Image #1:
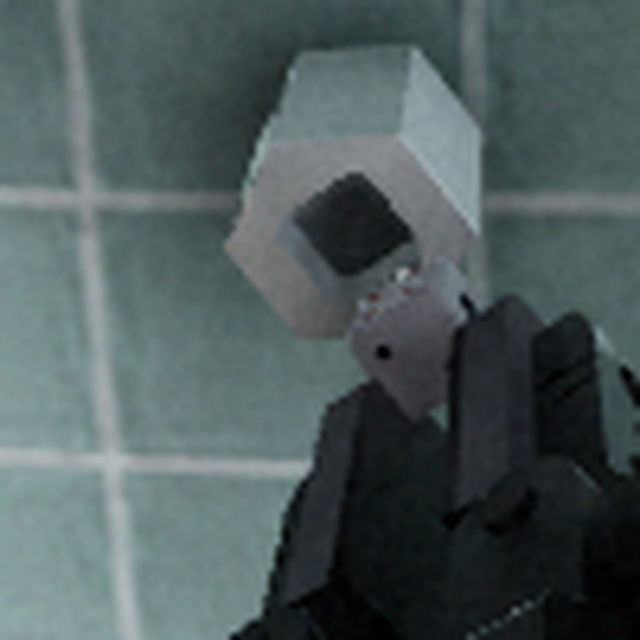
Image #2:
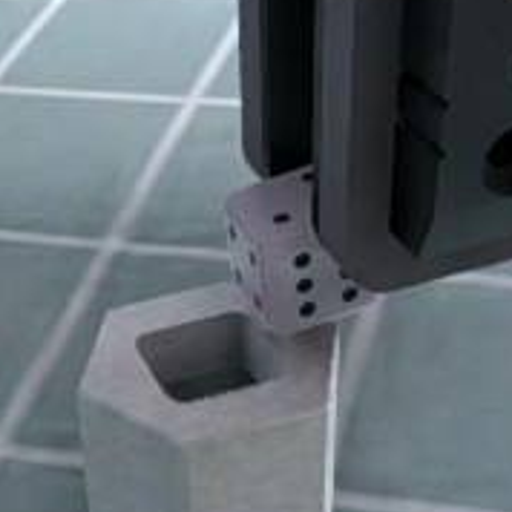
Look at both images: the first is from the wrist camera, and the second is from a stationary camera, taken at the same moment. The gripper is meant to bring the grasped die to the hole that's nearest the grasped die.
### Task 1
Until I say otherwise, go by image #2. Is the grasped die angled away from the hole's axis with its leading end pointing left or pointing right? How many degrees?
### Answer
6° right

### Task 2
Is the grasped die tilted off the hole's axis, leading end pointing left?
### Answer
No

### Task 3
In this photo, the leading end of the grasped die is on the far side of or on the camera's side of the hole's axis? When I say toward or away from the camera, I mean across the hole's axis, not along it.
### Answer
Far side

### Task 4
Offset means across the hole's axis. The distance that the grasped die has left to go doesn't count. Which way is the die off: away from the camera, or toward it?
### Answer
away

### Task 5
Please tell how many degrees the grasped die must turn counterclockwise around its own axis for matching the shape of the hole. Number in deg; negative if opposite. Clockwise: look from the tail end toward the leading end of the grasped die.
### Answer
1

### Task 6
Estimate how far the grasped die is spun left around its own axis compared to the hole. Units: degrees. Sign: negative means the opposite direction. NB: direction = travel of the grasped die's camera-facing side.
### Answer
1
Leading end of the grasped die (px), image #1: (430, 315)
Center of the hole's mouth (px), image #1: (348, 241)
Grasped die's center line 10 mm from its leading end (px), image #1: (419, 354)
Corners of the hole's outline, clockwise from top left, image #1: (267, 227), (360, 166), (430, 254), (338, 312)
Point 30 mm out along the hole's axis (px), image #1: (321, 387)
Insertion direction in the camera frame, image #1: [-0.03, -0.27, 0.96]
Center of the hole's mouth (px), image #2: (209, 355)
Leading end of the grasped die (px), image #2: (306, 296)
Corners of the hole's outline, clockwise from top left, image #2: (128, 337), (244, 308), (295, 374), (172, 406)
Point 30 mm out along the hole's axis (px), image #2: (201, 60)
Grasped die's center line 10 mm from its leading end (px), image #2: (297, 209)
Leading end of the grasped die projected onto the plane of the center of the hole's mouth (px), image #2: (305, 314)
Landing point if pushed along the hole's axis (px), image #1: (431, 306)
